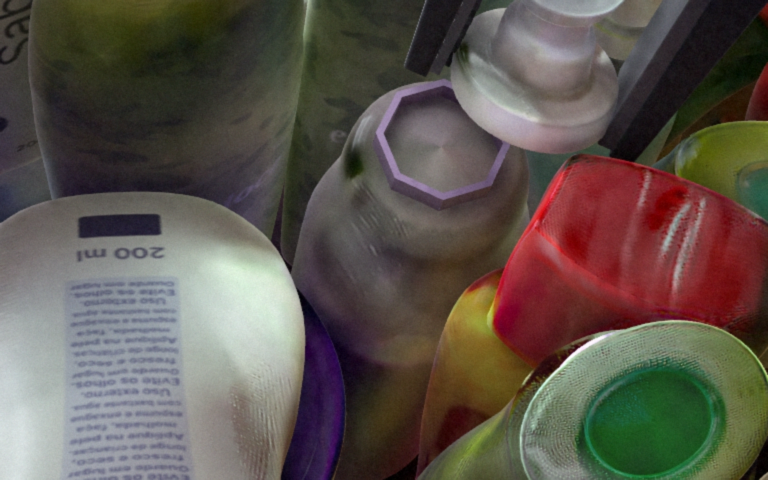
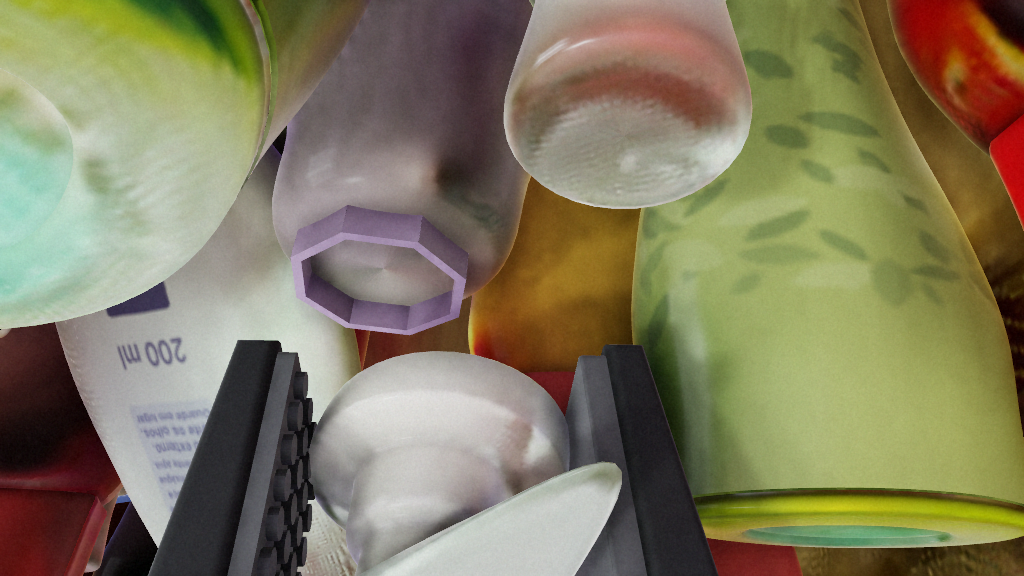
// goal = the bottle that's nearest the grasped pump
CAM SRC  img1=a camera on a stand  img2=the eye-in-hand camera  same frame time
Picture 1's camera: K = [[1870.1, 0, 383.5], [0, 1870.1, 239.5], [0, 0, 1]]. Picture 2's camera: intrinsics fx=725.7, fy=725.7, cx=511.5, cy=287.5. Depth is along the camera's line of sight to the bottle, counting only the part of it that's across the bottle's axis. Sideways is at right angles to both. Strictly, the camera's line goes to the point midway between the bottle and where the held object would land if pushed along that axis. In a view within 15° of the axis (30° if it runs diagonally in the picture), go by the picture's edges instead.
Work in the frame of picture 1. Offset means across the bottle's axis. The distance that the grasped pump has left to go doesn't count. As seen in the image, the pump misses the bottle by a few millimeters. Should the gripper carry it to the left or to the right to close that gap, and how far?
To the left, 12.2 mm
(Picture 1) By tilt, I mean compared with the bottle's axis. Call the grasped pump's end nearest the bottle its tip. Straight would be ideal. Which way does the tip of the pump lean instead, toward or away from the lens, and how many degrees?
Toward the lens, 20°
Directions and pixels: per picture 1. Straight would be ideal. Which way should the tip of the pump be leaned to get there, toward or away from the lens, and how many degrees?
Away from the lens, 20°
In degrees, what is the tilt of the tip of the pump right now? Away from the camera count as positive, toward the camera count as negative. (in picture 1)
-20°
